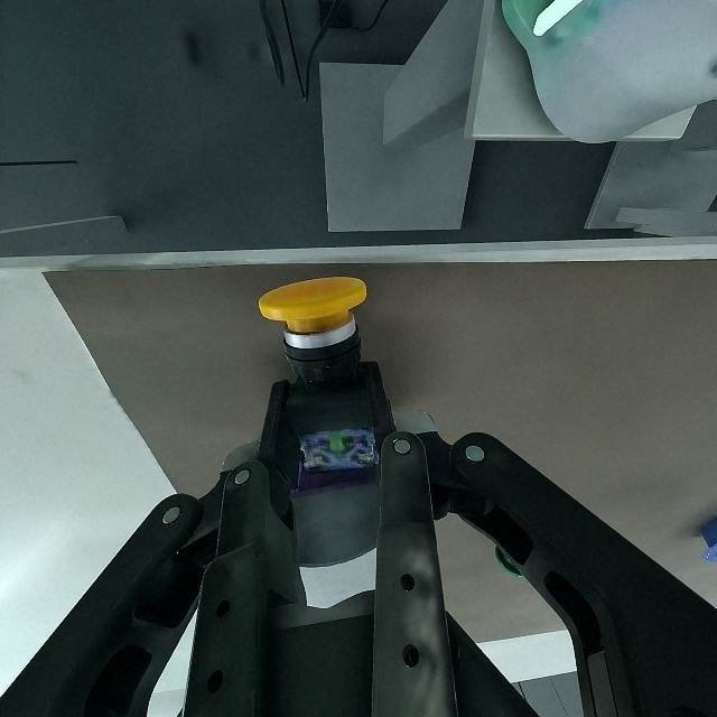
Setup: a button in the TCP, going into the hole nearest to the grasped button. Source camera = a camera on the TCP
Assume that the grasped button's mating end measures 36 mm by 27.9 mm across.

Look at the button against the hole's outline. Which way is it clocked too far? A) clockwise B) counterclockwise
A

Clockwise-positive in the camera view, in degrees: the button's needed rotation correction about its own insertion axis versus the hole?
-10°

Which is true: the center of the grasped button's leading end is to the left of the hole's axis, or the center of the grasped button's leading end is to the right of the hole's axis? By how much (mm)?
right, 9.1 mm

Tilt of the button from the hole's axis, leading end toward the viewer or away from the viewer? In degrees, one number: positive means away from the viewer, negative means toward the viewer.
-5

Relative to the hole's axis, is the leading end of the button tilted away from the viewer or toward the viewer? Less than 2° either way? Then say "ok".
toward

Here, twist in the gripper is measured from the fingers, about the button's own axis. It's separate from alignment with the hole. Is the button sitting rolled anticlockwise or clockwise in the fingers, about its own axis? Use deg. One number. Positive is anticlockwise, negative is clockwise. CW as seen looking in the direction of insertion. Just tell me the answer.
-4

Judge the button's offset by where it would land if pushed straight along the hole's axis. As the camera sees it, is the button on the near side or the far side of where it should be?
the near side

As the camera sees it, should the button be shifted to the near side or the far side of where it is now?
the far side

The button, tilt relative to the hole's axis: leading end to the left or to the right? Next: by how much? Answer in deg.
right, 1°

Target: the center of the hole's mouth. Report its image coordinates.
(327, 457)

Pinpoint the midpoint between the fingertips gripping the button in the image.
(330, 385)

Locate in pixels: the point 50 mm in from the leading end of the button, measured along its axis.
(326, 356)

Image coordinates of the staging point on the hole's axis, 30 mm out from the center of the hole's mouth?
(317, 413)

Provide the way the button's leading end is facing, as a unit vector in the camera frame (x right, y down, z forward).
[0.13, 0.88, 0.46]

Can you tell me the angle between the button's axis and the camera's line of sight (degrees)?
45°

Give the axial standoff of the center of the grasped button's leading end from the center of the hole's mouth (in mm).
6.9 mm

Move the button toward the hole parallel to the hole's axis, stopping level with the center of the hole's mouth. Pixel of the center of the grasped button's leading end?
(346, 457)

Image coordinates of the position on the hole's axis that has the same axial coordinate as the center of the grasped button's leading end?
(325, 448)
